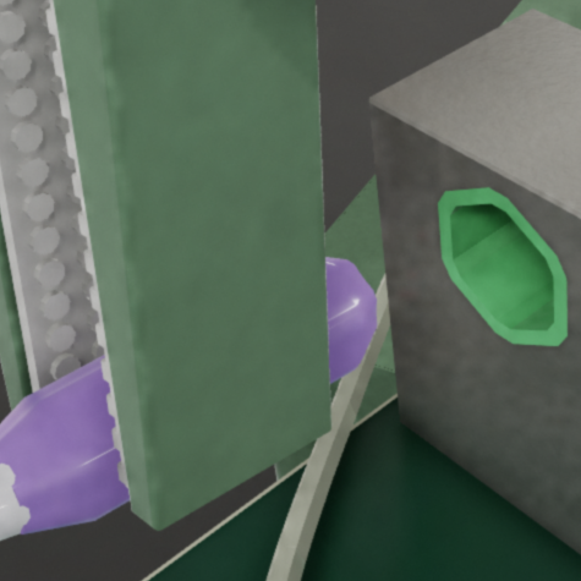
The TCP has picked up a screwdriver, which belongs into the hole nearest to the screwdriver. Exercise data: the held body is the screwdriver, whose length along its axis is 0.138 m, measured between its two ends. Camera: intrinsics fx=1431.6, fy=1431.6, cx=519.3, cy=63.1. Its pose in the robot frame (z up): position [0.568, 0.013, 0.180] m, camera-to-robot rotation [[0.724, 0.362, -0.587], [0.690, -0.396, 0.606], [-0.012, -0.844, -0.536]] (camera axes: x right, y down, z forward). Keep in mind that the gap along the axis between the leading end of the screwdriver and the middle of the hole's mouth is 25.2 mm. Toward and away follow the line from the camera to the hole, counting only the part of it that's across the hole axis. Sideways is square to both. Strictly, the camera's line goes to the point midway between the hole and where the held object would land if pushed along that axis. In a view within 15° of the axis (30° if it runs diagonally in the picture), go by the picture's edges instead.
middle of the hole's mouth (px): (501, 267)
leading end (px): (351, 295)
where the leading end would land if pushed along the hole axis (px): (491, 204)
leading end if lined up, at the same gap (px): (365, 361)
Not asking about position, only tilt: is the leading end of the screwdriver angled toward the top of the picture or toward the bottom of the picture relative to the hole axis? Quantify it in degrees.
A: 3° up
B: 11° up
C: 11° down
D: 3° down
D
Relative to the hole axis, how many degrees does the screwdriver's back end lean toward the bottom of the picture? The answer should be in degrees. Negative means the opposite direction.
-3
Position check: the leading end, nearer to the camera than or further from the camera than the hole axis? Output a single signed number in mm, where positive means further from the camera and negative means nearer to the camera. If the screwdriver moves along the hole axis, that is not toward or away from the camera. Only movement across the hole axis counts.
-6.9
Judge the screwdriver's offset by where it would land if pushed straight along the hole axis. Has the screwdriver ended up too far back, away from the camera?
No
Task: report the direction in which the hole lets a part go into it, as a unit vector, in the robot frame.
[0.00, 1.00, 0.00]
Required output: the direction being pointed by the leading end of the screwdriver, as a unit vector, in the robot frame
[0.00, 1.00, -0.09]
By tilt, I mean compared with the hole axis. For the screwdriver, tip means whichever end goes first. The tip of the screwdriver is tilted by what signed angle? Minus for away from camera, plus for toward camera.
-4°
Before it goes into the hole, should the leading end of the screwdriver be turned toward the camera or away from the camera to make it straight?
toward
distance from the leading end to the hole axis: 10.5 mm
